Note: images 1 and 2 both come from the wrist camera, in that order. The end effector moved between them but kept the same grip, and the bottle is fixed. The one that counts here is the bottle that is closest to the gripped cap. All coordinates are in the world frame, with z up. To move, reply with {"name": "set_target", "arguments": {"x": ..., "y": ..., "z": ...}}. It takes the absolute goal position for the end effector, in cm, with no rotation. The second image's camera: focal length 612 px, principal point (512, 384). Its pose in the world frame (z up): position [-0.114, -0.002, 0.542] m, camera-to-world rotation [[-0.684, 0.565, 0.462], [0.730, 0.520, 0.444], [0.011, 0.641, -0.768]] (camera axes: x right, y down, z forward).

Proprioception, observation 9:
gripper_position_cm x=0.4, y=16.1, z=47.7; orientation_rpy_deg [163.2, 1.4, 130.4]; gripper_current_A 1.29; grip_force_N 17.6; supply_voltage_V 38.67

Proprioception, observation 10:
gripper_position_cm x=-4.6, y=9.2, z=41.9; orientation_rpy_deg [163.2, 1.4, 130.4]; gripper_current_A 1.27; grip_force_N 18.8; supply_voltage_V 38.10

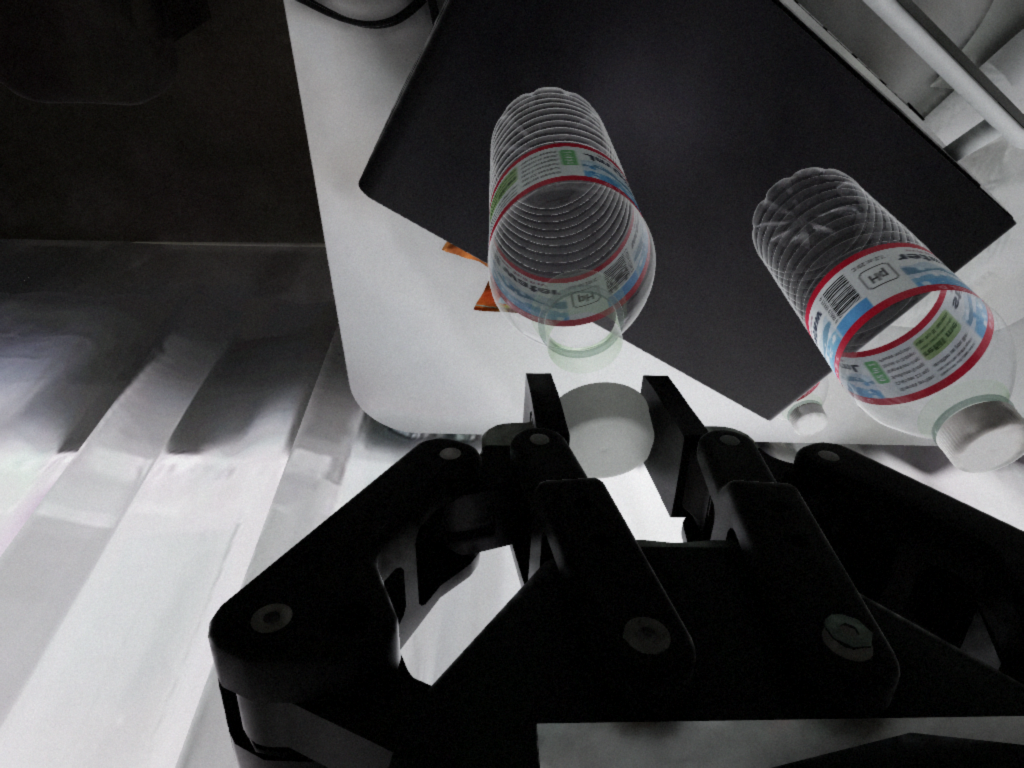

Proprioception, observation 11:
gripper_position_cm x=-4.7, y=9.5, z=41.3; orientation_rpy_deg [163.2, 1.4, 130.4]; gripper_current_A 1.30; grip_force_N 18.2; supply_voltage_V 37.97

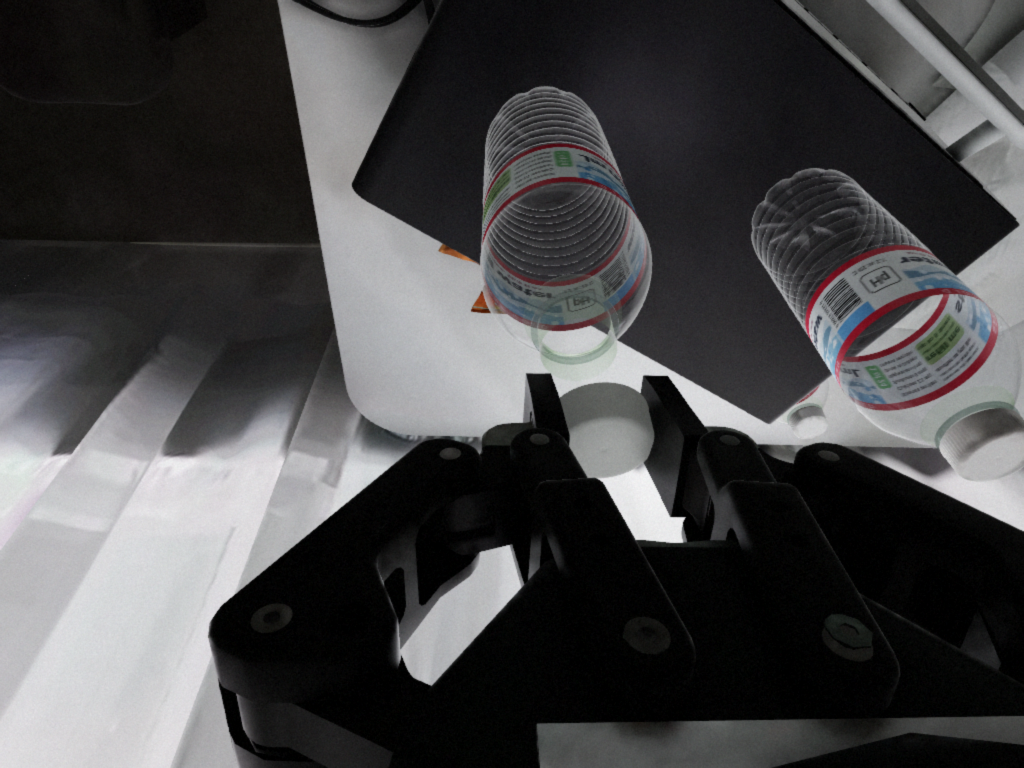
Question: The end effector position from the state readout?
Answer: x=-4.7, y=9.5, z=41.3
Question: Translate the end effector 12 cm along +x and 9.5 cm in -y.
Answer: {"name": "set_target", "arguments": {"x": 7.3, "y": 0.0, "z": 41.3}}
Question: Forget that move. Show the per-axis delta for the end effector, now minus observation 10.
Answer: x=-0.1, y=0.3, z=-0.6
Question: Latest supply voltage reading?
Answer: 37.97 V
